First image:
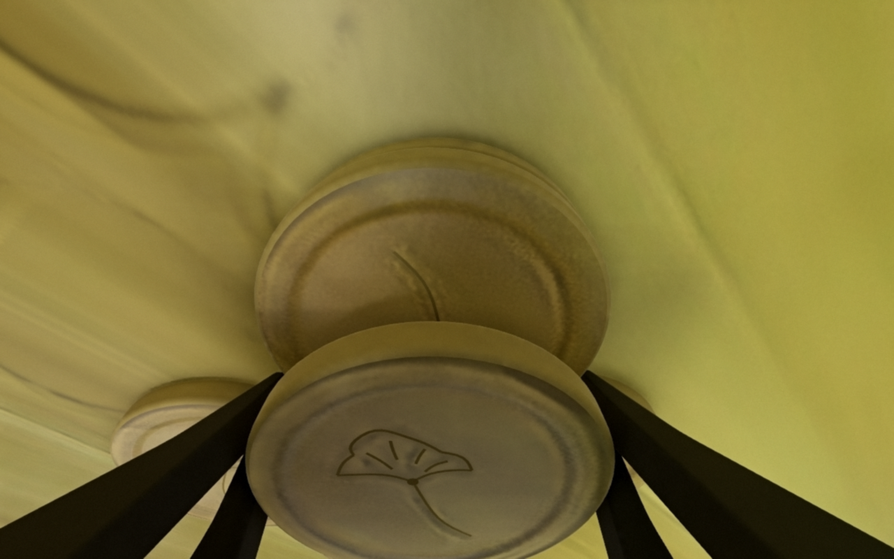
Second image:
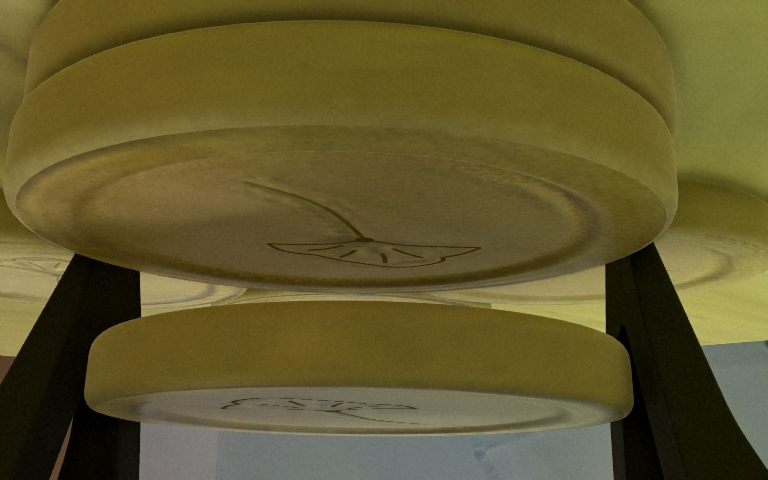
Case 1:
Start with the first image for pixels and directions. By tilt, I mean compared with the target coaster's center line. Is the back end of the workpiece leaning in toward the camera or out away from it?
toward
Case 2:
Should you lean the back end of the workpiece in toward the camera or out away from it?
away
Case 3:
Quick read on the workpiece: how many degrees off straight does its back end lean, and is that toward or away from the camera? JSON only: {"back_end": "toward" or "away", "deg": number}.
{"back_end": "toward", "deg": 4}
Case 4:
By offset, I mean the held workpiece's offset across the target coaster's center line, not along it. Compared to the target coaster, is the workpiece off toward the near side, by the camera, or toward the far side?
Toward the far side, 26 mm.
